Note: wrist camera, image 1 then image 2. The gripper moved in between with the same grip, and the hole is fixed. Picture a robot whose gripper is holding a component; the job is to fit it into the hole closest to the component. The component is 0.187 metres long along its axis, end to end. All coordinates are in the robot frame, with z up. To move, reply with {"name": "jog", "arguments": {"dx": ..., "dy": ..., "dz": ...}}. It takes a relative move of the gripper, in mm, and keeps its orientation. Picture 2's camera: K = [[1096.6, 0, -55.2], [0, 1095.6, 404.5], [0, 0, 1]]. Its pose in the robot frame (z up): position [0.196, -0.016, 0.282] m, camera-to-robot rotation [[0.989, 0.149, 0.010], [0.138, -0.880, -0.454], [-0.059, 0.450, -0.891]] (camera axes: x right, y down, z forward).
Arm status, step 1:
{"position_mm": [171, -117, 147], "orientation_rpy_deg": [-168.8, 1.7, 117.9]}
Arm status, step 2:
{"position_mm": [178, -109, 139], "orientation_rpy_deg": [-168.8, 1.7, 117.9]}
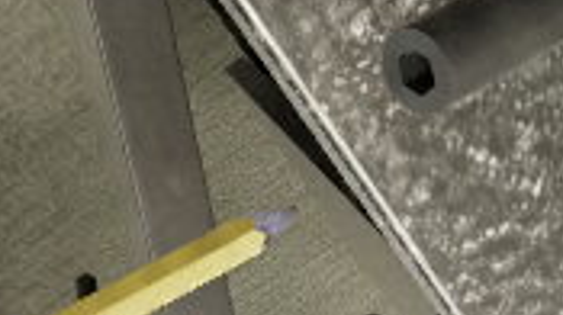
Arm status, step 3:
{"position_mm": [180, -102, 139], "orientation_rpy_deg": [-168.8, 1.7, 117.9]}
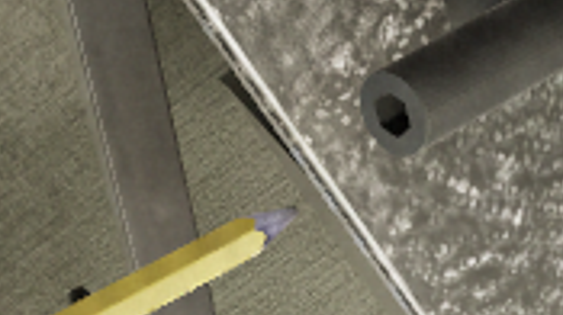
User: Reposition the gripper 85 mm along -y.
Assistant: {"name": "jog", "arguments": {"dx": 0, "dy": -85, "dz": 0}}
